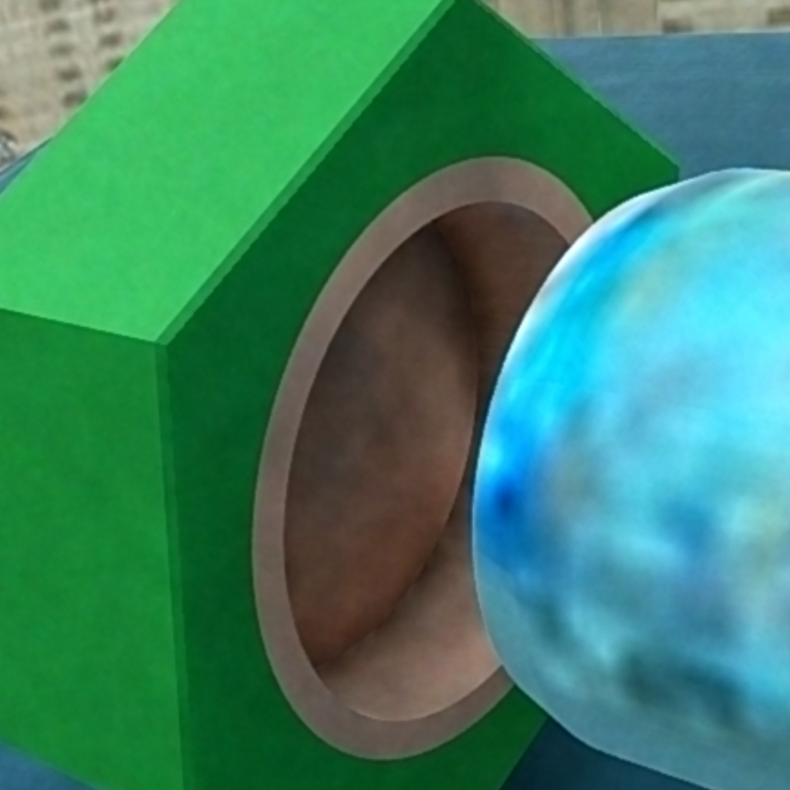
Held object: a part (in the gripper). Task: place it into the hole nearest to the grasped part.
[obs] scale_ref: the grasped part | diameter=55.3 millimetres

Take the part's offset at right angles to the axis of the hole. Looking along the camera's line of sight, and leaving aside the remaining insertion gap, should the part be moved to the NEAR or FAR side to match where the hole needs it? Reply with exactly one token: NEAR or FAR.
FAR

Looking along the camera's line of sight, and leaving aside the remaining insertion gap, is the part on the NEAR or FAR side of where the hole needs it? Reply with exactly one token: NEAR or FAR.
NEAR

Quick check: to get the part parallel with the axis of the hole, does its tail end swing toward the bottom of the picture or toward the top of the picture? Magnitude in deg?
0.9° down

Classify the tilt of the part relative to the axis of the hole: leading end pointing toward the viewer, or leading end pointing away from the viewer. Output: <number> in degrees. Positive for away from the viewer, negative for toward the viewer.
+1.8

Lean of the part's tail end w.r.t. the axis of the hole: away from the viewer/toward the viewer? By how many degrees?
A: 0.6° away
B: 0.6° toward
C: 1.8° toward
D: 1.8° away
C

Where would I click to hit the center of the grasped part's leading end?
[630, 457]

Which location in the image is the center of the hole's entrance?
[458, 469]

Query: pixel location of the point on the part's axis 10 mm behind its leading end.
[725, 477]

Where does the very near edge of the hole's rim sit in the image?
[296, 433]

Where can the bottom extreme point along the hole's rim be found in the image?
[393, 721]

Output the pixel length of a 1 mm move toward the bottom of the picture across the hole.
9.5

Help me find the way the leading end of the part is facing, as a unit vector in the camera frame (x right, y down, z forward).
[-0.67, -0.23, 0.71]

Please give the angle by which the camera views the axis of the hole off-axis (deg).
56.5

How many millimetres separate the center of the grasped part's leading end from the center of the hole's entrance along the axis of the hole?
20.6 mm

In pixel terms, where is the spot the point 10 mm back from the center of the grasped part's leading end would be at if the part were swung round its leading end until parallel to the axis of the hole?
[726, 479]

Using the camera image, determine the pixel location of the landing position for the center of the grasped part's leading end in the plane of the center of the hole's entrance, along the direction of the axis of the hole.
[455, 418]

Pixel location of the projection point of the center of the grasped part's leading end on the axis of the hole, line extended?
[631, 512]
